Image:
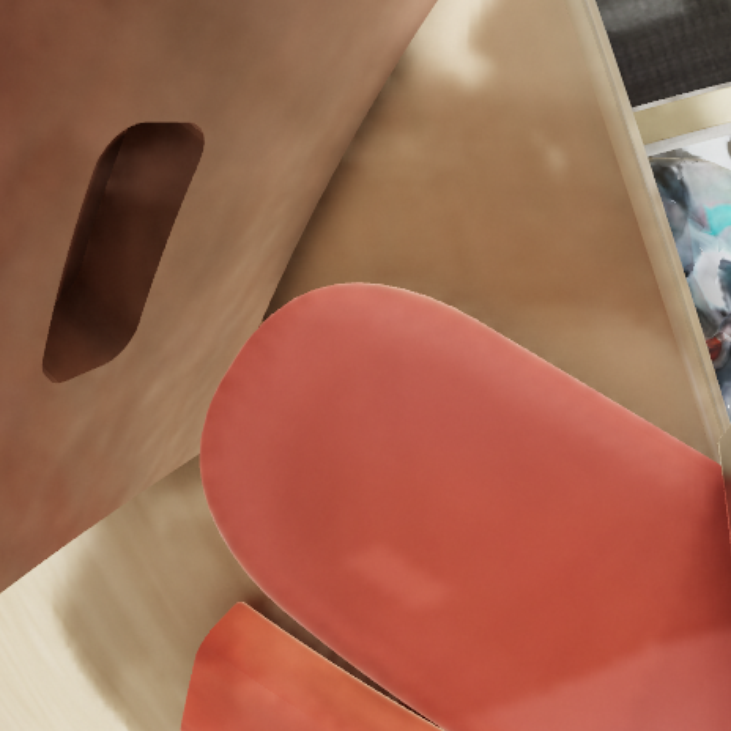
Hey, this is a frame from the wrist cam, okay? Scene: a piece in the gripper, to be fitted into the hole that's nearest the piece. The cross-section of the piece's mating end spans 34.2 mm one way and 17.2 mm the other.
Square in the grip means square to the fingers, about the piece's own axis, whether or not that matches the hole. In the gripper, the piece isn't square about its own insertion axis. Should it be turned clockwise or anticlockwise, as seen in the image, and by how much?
anticlockwise, 24.9°

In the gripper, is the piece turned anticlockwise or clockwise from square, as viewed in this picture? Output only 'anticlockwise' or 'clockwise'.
clockwise

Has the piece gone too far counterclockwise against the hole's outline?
No

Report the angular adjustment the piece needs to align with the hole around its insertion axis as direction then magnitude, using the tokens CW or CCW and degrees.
CCW 26.4

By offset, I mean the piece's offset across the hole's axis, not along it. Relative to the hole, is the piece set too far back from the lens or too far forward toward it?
Too far forward toward the lens, 1.6 mm.

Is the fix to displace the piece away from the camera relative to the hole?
Yes
